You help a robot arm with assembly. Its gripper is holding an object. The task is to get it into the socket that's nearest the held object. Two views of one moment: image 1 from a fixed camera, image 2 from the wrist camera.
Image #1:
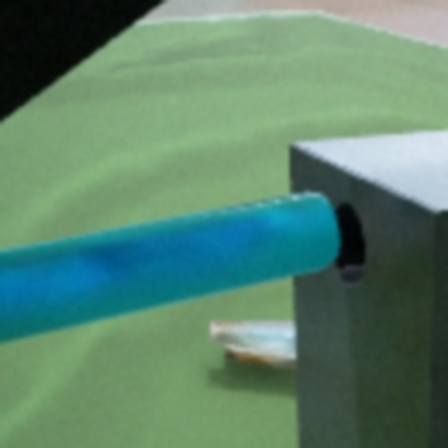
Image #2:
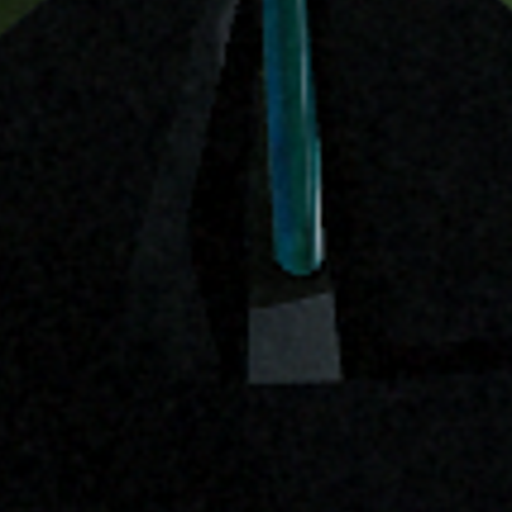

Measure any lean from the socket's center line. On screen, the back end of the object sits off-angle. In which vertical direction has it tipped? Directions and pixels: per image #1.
Down

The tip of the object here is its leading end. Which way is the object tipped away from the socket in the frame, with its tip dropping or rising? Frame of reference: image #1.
rising

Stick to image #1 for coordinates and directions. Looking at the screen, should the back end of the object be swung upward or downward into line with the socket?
upward

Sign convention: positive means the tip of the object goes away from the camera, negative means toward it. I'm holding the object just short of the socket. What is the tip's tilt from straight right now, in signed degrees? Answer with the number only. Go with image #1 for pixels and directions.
-3

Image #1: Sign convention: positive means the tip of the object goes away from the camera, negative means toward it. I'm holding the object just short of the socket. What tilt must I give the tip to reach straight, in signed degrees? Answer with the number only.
3

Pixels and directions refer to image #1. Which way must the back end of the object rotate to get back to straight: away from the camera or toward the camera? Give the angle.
Toward the camera, 3°

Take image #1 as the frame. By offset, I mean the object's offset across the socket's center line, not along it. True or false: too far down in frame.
False

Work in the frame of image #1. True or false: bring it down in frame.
True

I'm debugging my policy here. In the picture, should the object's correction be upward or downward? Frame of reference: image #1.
Downward

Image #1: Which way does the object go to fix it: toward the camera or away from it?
Away from the camera, 1.7 mm.

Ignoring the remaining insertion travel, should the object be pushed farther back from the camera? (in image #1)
Yes.

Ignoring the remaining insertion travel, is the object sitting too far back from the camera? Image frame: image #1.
No.
